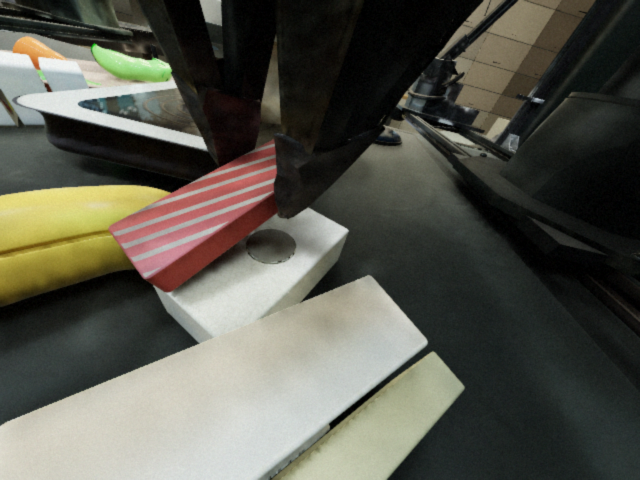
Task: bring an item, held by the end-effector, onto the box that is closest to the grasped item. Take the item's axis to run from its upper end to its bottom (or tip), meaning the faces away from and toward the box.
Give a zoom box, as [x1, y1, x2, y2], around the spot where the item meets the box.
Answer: [60, 60, 410, 410]
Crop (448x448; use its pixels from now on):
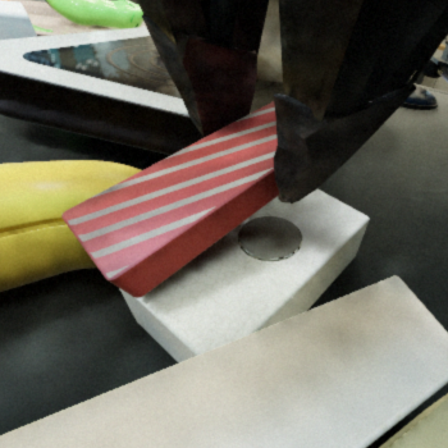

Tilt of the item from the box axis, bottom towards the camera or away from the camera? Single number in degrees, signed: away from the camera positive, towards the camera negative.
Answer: 11

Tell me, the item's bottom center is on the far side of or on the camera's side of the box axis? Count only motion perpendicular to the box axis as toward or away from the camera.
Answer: far side

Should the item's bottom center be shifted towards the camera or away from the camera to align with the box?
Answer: towards

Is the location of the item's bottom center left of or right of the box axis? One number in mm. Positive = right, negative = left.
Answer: -8

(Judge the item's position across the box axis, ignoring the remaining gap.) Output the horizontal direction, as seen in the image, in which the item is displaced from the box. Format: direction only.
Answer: left

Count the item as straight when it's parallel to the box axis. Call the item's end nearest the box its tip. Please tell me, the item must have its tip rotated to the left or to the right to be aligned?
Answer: To the left.

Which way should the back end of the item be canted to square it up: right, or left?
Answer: It should be canted right.
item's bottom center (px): (244, 179)
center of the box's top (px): (271, 236)
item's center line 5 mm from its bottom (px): (239, 166)
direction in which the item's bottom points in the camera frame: [0.00, 0.59, 0.81]
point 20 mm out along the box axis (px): (275, 178)
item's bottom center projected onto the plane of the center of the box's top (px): (244, 213)
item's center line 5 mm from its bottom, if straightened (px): (244, 164)
